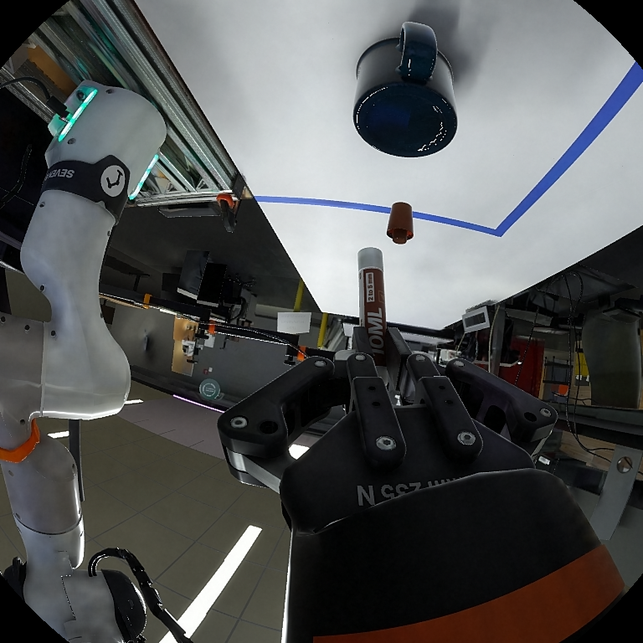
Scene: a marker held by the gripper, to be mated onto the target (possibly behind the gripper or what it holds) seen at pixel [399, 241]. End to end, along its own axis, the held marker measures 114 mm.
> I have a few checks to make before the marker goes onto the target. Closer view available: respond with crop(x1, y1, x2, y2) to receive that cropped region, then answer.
crop(330, 220, 430, 320)
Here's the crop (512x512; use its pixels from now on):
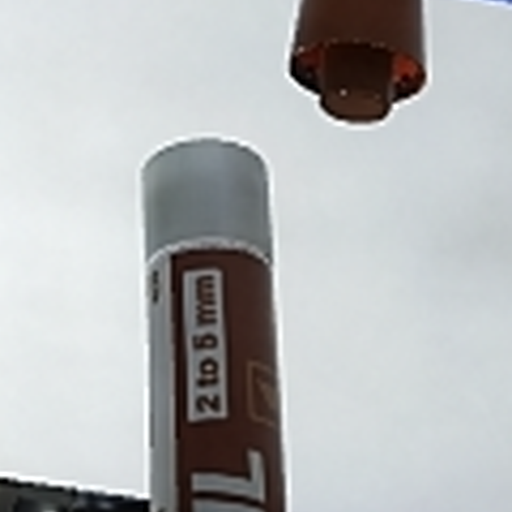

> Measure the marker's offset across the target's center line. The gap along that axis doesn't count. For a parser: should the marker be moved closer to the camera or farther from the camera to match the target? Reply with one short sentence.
It should be moved closer to the camera.

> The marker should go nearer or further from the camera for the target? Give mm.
Nearer, 12 mm.

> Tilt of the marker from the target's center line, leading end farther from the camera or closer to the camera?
Farther

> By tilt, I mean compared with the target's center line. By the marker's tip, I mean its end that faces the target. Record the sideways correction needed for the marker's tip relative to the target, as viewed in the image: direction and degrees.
Right, 9°

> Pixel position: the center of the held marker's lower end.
(204, 172)

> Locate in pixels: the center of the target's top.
(354, 109)

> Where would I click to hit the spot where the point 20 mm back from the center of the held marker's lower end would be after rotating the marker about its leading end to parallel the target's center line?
(186, 307)

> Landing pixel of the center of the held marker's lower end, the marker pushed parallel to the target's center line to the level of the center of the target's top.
(209, 129)
